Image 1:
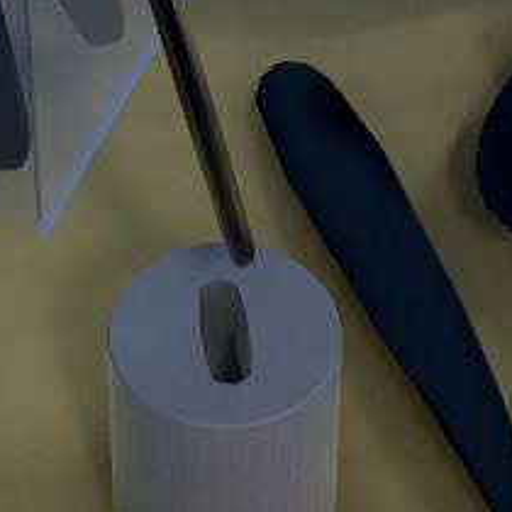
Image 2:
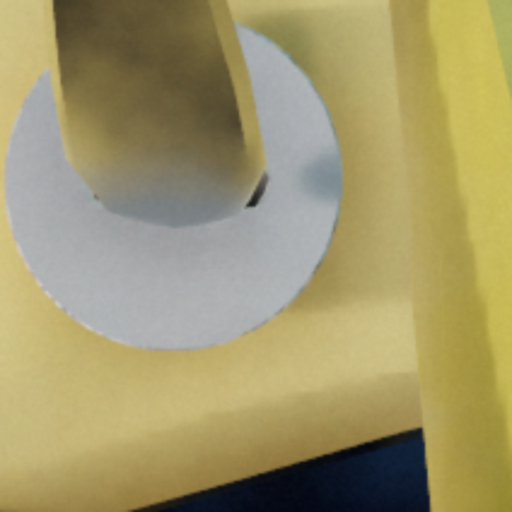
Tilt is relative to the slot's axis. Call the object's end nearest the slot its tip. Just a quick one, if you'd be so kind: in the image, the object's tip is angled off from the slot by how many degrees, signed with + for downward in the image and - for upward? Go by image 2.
+11°

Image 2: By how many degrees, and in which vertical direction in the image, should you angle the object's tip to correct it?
11° up

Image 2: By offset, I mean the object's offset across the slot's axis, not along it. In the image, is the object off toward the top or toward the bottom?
Bottom

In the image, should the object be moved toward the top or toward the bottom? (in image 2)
Top

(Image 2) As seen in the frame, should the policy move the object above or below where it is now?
Above
